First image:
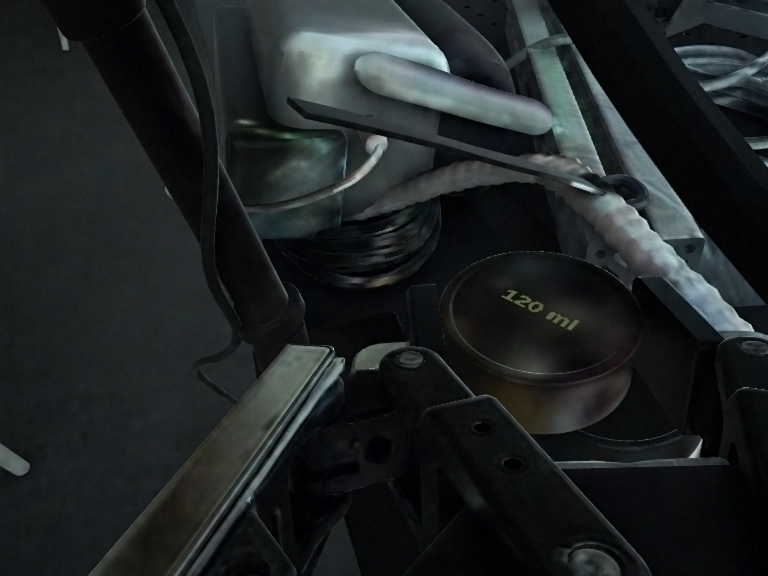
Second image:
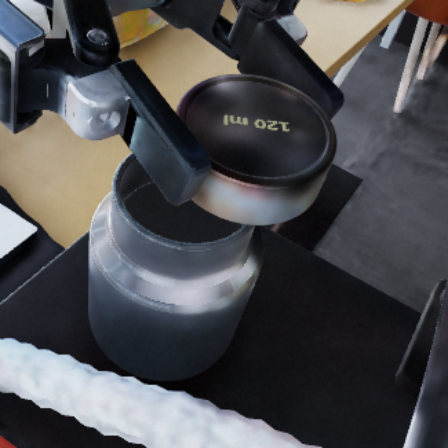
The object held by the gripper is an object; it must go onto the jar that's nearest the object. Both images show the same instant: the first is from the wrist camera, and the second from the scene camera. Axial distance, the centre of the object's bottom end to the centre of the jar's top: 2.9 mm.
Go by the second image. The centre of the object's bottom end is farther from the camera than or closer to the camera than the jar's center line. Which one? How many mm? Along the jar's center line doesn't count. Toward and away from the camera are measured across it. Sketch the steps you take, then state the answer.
The second image: lower end at [245, 164], jar at [188, 186]
The first image: lower end at [532, 358], jar at [616, 370]
Let g be the gap along the axis, d the offset away from the second image's camera, and s the offset to the right in the second image
s ≈ 15.4 mm
In the second image it looks 10.4 mm out along the axis: 0.74 g + 0.67 d - 0.05 s = 10.4
In the first image it looks -0.7 mm out along the axis: 0.7 g - 0.62 d + 0.36 s = -0.7
Solving: g = 3.0 mm, d = 13.4 mm
Final answer: Farther, 13.4 mm

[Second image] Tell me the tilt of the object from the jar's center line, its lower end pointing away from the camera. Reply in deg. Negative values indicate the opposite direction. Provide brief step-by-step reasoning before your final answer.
Lower end at [245, 164]
10 mm back along its center line: [252, 140]
If it were straight, that would be at [253, 138]
The difference has a component of 1.5 px closer to the camera
At about 1.96 px/mm, that's 1.5 / 1.96 = 0.8 mm
Its back end leans asin(0.8 / 10) = 5° that way, so its lower end points farther from the camera
Final answer: 5
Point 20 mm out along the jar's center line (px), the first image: [625, 310]
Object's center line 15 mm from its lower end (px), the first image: [538, 313]
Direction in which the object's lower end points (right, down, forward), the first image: [0.03, 0.79, 0.61]
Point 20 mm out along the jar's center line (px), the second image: [199, 132]
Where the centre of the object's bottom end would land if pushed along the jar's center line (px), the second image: [243, 171]
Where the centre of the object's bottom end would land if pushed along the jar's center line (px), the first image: [532, 366]
